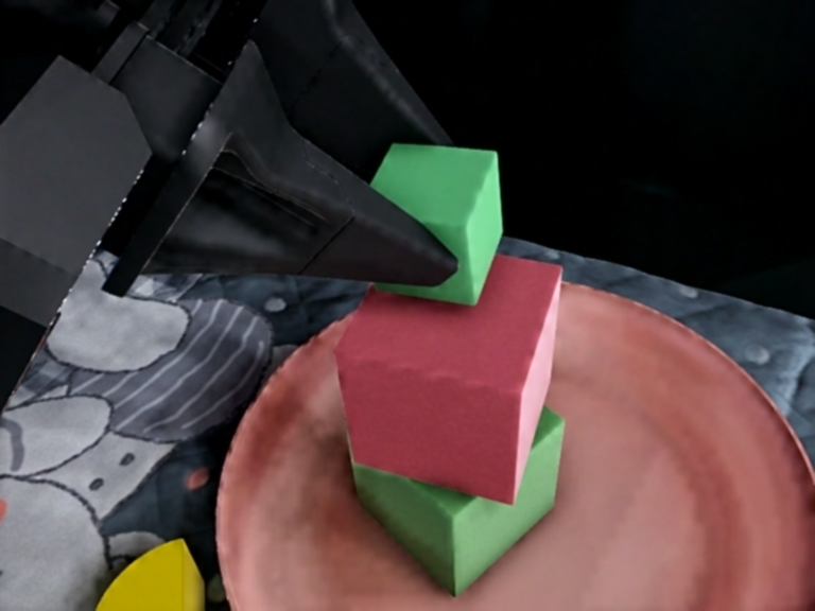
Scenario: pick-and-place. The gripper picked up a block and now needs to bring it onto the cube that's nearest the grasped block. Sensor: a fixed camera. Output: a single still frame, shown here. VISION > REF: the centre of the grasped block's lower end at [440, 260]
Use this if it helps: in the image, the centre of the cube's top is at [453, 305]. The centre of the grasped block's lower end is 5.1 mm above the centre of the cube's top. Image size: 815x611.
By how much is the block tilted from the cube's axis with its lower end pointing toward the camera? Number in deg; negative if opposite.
-6
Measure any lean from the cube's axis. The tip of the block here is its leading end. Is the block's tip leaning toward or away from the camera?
It's leaning away from the camera.
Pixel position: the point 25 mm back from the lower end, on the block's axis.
[428, 192]
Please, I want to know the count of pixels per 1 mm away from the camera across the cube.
2.5
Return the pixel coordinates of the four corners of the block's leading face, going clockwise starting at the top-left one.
[408, 220], [503, 231], [476, 307], [374, 291]
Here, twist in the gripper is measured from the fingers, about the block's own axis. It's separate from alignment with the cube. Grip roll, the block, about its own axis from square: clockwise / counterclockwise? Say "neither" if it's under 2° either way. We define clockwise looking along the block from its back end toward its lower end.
clockwise
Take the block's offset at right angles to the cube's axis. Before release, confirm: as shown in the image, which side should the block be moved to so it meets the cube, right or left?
Right
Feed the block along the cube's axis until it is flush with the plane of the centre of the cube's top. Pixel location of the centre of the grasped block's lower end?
[440, 274]
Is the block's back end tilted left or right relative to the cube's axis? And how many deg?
left, 5°
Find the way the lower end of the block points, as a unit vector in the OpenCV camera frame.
[0.15, 0.65, 0.74]
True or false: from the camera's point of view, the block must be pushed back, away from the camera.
False
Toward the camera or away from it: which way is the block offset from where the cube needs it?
Away
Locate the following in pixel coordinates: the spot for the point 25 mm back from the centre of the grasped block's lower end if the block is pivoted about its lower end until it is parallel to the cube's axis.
[437, 185]
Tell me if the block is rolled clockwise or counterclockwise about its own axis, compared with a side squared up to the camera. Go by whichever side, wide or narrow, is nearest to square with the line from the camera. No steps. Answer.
clockwise
